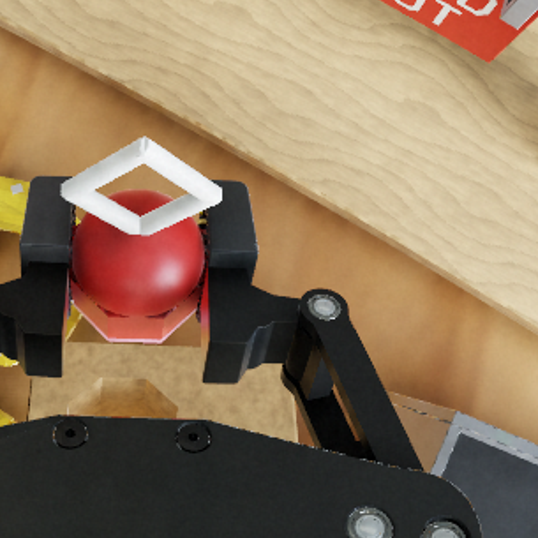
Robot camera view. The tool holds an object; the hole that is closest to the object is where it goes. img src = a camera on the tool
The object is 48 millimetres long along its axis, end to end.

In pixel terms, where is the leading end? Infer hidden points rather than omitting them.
[136, 284]

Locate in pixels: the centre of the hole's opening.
[122, 425]

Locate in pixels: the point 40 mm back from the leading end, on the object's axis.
[142, 175]

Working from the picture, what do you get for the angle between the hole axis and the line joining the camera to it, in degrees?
28.9°

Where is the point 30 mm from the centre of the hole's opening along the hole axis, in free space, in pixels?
[128, 344]

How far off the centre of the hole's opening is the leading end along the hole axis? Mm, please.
37 mm

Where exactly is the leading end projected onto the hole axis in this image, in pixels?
[130, 321]

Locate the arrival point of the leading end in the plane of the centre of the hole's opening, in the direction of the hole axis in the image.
[127, 391]

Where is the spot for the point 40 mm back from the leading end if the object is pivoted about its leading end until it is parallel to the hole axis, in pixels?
[148, 115]

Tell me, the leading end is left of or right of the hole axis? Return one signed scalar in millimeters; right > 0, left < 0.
0

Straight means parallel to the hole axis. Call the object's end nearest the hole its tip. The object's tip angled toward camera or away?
away

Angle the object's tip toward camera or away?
toward

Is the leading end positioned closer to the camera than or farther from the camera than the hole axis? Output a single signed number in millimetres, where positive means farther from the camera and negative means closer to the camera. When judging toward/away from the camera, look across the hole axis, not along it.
8

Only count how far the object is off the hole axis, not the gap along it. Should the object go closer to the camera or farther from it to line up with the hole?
Closer

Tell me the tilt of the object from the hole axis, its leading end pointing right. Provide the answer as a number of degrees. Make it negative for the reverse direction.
0.4
